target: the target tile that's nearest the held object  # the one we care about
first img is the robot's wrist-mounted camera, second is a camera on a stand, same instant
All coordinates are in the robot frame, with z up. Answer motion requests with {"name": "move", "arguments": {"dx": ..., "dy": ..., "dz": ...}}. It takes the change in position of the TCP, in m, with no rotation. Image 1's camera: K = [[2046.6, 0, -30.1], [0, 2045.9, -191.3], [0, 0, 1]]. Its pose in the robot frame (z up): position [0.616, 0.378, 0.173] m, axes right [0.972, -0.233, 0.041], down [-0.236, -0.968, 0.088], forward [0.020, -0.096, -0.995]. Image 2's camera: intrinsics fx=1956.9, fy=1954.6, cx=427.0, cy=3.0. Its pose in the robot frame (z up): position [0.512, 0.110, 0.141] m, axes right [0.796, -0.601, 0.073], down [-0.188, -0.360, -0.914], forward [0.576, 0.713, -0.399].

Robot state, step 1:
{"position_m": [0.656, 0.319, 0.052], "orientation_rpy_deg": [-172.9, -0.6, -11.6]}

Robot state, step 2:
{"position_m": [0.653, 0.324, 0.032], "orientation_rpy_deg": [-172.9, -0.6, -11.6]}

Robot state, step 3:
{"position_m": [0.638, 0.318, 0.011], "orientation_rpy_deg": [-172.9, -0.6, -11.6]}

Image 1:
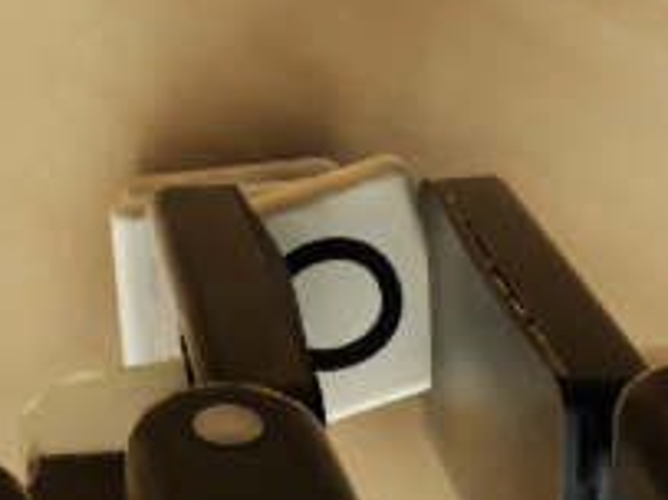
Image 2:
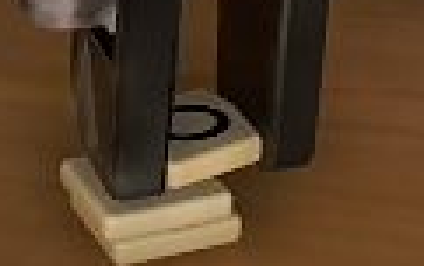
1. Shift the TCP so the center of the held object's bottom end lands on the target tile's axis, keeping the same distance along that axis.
{"name": "move", "arguments": {"dx": -0.007, "dy": -0.001, "dz": 0.000}}

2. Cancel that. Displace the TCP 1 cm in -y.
{"name": "move", "arguments": {"dx": 0.000, "dy": -0.010, "dz": 0.000}}

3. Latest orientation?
[-172.9, -0.6, -11.6]
